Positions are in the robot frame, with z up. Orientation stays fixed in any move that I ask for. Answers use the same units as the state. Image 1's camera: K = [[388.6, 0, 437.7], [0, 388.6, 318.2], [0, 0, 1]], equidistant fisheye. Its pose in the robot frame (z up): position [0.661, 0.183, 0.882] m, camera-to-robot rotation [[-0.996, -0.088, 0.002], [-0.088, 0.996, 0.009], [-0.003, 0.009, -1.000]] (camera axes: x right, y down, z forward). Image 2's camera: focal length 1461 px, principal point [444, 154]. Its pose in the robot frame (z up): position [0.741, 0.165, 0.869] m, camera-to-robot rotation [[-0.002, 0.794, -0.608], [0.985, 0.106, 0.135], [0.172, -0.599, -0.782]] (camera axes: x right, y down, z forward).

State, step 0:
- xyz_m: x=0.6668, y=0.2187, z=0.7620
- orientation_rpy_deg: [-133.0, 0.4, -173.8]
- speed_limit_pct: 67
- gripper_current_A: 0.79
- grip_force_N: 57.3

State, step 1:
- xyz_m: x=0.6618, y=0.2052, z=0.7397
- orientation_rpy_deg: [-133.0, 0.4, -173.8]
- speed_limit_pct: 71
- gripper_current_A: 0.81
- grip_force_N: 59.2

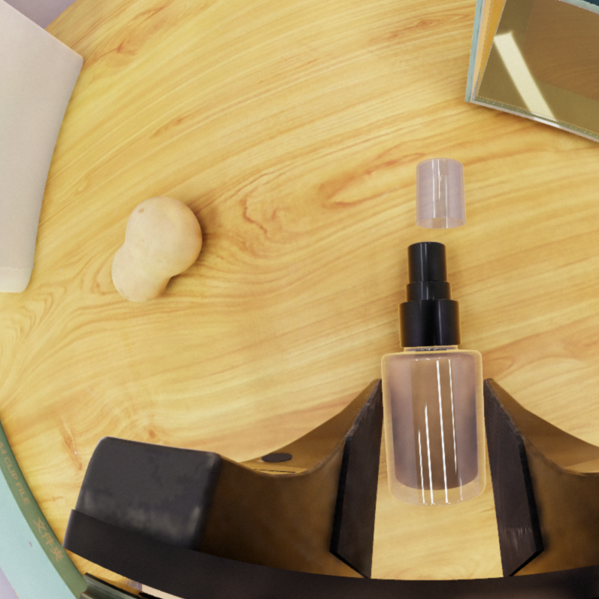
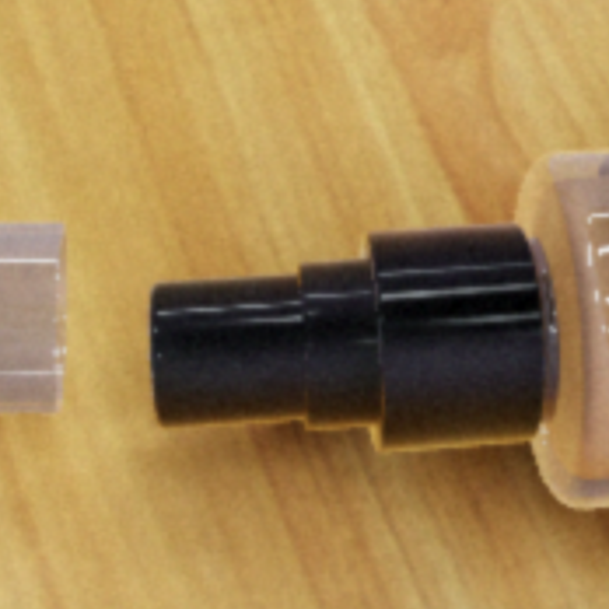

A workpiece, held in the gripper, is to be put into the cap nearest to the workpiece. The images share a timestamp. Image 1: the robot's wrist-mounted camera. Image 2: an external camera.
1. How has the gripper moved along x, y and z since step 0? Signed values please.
x=-0.0050, y=-0.0135, z=-0.0223
